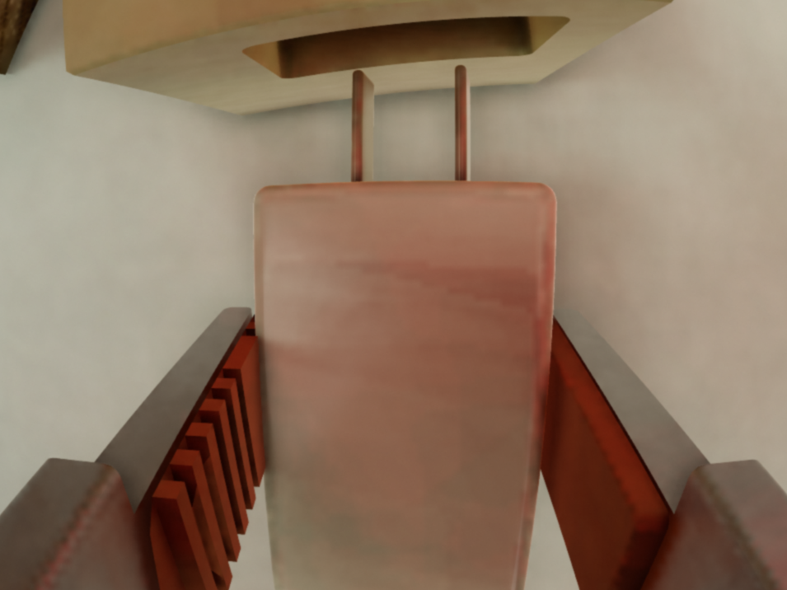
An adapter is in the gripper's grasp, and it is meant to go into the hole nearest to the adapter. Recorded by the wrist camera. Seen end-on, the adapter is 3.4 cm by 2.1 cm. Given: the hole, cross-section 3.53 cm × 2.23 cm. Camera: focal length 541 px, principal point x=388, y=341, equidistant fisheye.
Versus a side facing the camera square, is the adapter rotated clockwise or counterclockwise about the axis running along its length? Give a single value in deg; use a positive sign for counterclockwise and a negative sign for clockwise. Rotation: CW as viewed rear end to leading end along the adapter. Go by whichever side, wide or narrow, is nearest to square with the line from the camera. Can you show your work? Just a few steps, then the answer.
Across its leading end, its midline runs from x=358, y=76 to x=468, y=71
Square to the camera, that would run from x=356, y=73 to x=468, y=74
So it's rolled about 10° counterclockwise
Final answer: +10

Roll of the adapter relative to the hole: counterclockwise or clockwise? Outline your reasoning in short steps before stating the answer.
Across its leading end, its midline runs from x=358, y=76 to x=468, y=71
Matched to the hole, that would run from x=356, y=73 to x=468, y=74
So it's rolled about 10° counterclockwise
Final answer: Counterclockwise

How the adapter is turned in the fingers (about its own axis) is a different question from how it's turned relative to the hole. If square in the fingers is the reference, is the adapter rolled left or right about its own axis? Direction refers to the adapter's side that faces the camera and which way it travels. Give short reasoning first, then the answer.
Across its leading end, its midline runs from x=358, y=76 to x=468, y=71
Square in the fingers, that would run from x=356, y=73 to x=467, y=75
So it's rolled about 12° left
Final answer: Left

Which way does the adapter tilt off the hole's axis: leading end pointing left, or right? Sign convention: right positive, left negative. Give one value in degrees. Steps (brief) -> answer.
Leading end at x=412, y=73
50 mm back along its center line: x=407, y=457
If it were straight, that would be at x=446, y=435
The difference has a component of 38.6 px left
At about 7.16 px/mm, that's 38.6 / 7.16 = 5.4 mm
Its rear end leans asin(5.4 / 50) = 6° that way, so its leading end points right
Final answer: +6

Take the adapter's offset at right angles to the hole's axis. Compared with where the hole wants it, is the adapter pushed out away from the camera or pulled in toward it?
Pushed out

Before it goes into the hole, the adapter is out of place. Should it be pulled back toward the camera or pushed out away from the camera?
Pulled back

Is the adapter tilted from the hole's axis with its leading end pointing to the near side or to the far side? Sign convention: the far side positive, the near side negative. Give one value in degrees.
+8

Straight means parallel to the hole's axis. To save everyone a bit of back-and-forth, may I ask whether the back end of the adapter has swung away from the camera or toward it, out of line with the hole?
Toward
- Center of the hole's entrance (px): x=406, y=46
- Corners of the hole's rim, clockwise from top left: x=236, y=49, x=575, y=16, x=529, y=55, x=283, y=79
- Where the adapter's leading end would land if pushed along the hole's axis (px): x=409, y=50
